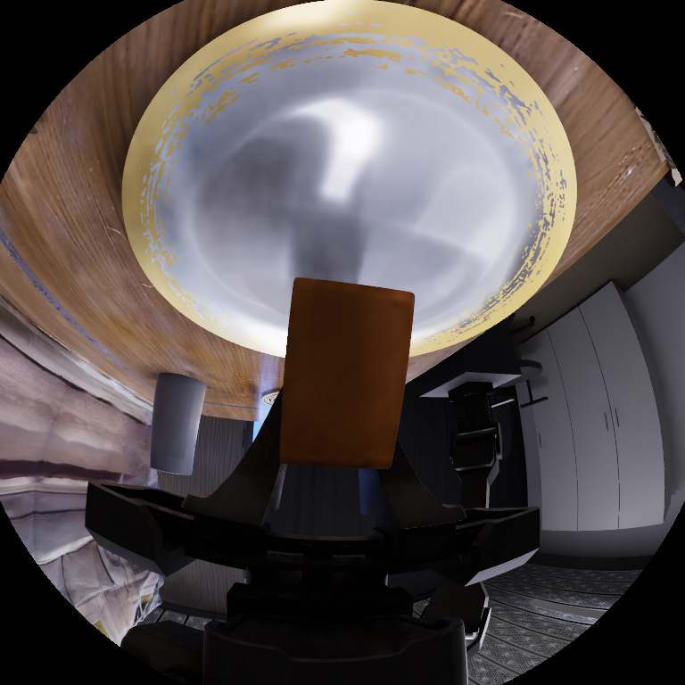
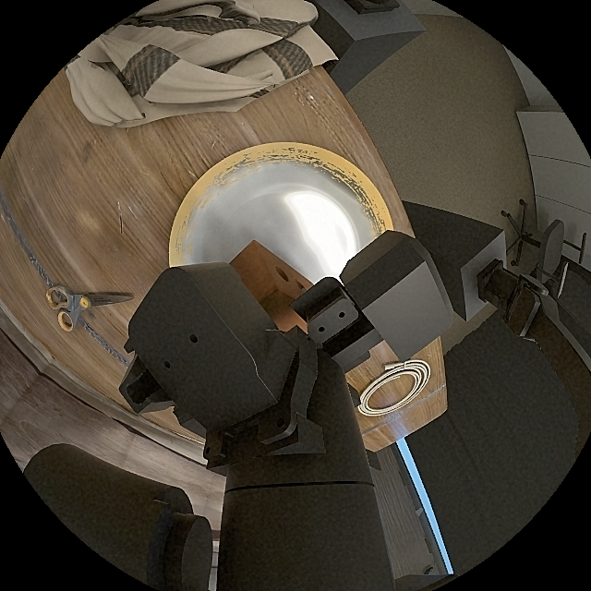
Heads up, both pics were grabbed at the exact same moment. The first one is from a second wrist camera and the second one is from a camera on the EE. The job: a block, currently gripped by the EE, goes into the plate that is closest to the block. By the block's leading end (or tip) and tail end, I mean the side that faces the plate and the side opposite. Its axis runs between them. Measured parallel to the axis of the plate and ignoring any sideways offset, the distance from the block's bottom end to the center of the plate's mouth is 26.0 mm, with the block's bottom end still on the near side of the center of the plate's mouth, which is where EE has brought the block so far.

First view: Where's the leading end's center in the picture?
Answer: [340, 301]
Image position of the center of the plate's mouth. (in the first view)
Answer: [353, 275]
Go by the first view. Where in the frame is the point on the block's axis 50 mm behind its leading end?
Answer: [328, 408]
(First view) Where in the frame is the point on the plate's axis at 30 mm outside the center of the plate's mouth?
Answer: [355, 322]
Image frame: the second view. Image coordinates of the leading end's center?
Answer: [275, 275]
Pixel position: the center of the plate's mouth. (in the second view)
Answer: [287, 267]
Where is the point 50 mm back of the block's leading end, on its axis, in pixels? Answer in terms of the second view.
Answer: [296, 317]
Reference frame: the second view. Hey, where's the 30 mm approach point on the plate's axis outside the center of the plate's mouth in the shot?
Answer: [290, 278]
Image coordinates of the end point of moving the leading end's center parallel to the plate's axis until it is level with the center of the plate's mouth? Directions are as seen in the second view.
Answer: [273, 266]
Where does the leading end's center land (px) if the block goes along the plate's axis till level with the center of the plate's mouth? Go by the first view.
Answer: [340, 260]
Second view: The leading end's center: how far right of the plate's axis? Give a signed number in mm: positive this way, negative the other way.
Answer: -13.4
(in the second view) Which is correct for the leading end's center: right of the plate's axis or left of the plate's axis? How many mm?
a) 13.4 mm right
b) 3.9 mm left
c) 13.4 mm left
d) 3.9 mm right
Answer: c
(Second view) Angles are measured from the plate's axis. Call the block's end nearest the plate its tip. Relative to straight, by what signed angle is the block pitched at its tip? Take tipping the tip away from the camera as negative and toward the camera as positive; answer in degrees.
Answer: +27°
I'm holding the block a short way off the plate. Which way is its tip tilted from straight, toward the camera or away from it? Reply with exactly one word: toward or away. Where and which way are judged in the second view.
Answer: toward
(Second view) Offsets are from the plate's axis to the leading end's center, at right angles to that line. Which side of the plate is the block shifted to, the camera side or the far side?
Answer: The camera side, 4.8 mm.
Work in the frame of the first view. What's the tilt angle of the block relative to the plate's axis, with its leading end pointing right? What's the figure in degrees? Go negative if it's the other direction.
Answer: 7
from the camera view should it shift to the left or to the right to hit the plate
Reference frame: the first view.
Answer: to the right
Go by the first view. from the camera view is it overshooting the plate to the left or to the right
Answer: to the left
